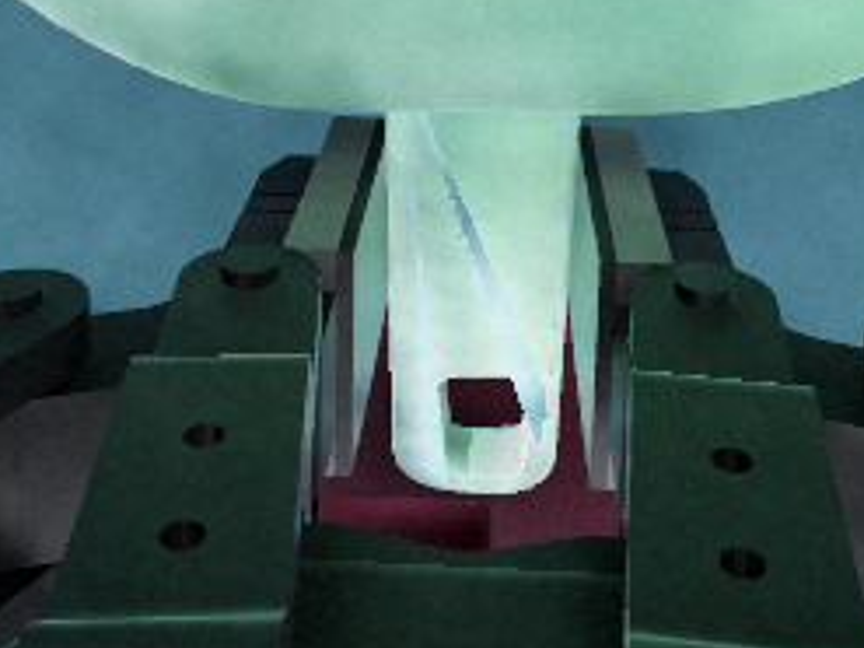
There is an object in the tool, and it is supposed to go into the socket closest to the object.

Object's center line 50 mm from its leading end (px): (483, 226)
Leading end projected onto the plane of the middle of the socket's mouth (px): (476, 472)
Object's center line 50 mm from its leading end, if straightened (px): (486, 185)
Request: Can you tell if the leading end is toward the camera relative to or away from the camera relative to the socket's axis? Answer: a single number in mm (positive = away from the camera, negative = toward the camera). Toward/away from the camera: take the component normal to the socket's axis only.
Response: +11.1
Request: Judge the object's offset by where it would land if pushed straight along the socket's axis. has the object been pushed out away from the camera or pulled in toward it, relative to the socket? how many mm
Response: pushed out away from the camera, 11.1 mm
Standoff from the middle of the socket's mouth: 1.0 mm
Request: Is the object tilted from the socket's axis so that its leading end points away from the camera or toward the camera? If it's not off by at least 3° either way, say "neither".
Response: Away
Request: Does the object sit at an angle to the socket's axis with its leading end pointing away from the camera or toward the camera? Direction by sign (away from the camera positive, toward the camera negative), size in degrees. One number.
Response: +8
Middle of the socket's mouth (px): (390, 544)
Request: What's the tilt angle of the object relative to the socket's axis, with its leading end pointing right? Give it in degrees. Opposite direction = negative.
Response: +1
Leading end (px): (476, 467)
